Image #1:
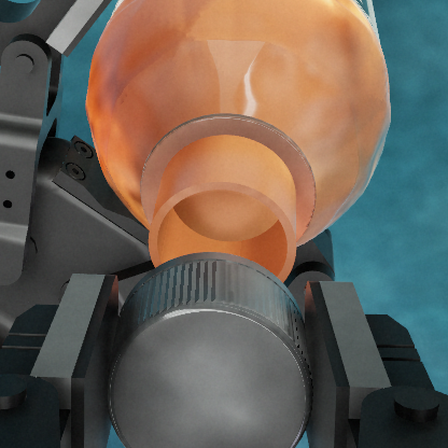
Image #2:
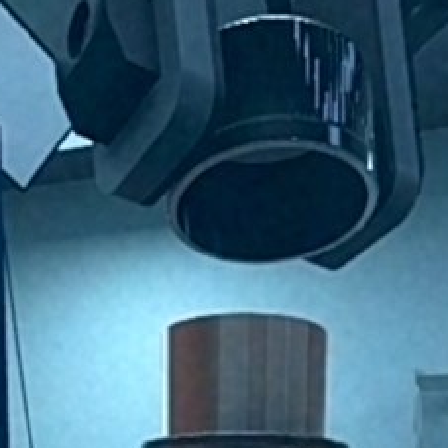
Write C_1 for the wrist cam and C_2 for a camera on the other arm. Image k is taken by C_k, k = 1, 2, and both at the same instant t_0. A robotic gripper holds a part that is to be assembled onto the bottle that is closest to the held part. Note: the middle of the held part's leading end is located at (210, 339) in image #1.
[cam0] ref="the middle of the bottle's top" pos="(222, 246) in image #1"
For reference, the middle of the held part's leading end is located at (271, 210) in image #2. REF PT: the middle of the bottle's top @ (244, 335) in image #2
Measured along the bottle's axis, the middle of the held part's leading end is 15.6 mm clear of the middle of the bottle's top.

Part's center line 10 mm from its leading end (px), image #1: (209, 373)
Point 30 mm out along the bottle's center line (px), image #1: (209, 366)
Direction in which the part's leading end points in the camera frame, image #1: [0.02, -0.21, 0.98]
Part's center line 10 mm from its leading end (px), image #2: (267, 142)
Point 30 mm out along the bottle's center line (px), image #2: (247, 122)
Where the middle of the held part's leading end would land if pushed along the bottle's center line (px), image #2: (269, 325)
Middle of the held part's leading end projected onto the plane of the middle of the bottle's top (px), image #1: (216, 280)
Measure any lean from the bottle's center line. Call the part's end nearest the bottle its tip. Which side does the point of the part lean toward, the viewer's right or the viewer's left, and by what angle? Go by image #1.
The viewer's left, 2°
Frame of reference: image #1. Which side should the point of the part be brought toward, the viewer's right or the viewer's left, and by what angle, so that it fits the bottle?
The viewer's right, 2°
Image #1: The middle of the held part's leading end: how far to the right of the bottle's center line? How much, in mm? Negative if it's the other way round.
-0.3
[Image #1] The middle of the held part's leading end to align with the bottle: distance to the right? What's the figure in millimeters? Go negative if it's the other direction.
+0.3
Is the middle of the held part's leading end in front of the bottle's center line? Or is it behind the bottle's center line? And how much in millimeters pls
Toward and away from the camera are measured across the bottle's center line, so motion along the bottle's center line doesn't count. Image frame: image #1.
Behind, 7.0 mm
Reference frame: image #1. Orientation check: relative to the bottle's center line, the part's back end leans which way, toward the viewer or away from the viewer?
Toward
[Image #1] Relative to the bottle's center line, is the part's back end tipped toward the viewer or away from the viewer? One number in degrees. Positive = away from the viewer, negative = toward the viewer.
-11
